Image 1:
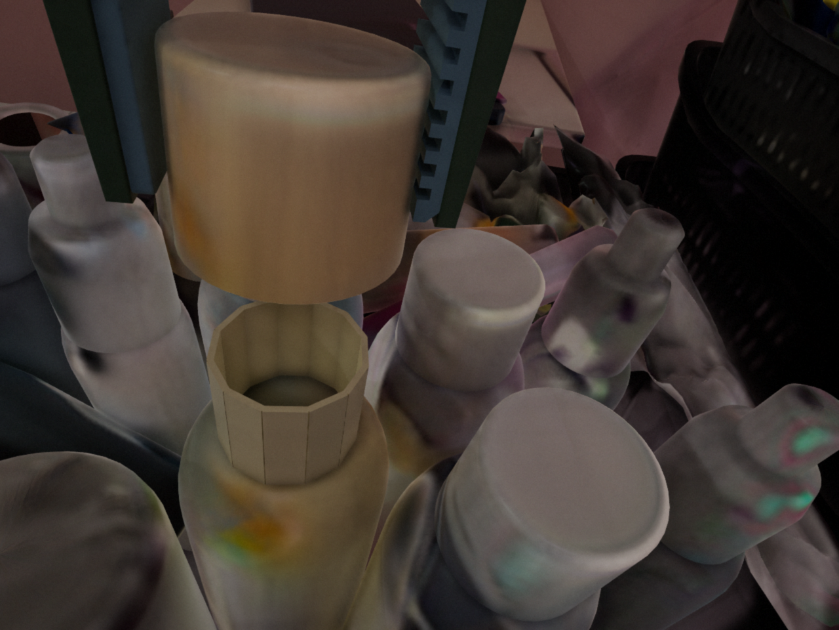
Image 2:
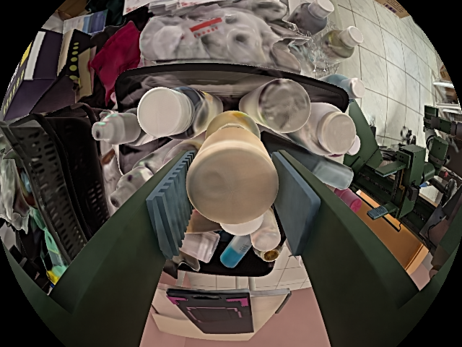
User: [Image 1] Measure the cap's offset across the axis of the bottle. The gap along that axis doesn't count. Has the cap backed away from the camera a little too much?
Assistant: Yes

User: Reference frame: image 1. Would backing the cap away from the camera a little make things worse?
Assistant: Yes

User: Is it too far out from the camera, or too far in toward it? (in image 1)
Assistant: Too far out from the camera, 2.1 mm.

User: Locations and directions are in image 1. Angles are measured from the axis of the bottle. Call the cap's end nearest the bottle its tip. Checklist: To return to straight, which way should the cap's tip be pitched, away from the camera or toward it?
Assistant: The tip should be pitched 5.0° away from the camera.
